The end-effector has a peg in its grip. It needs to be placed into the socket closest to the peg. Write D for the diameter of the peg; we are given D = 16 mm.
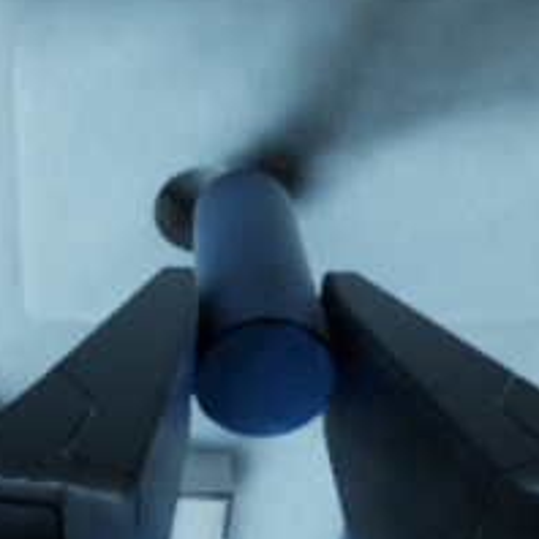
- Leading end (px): [243, 215]
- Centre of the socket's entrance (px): [205, 211]
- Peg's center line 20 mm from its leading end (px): [250, 268]
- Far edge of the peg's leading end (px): [248, 259]
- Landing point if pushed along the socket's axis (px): [241, 203]
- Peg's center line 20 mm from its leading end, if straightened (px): [256, 290]
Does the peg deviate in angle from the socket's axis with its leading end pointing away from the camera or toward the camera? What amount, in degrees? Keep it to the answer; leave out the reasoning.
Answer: 10° away
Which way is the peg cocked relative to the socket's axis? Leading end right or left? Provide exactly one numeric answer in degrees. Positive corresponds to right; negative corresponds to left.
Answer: 1
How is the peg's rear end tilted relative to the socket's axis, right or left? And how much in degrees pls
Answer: 1° left
